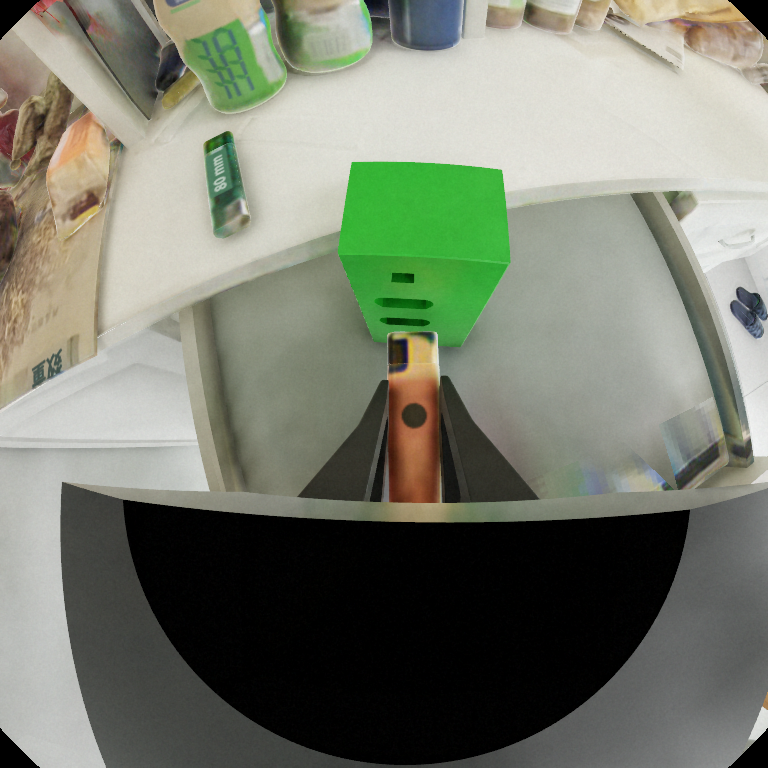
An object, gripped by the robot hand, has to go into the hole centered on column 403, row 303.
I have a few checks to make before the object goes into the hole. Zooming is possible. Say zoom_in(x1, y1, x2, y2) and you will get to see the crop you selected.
zoom_in(290, 200, 600, 510)
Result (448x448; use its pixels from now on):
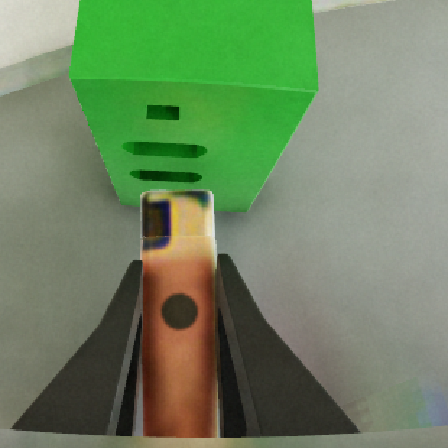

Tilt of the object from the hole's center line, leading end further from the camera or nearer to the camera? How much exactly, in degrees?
Nearer, 1°

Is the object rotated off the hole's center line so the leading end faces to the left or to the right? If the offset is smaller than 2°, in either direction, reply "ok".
Left

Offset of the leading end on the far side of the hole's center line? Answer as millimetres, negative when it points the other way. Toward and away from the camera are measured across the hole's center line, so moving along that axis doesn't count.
12
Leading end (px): (176, 192)
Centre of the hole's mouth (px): (164, 149)
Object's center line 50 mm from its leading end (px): (180, 356)
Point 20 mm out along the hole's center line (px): (160, 216)
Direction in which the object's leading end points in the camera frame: [-0.01, -0.99, 0.11]
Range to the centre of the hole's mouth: 15.0 cm
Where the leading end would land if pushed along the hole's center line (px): (178, 163)
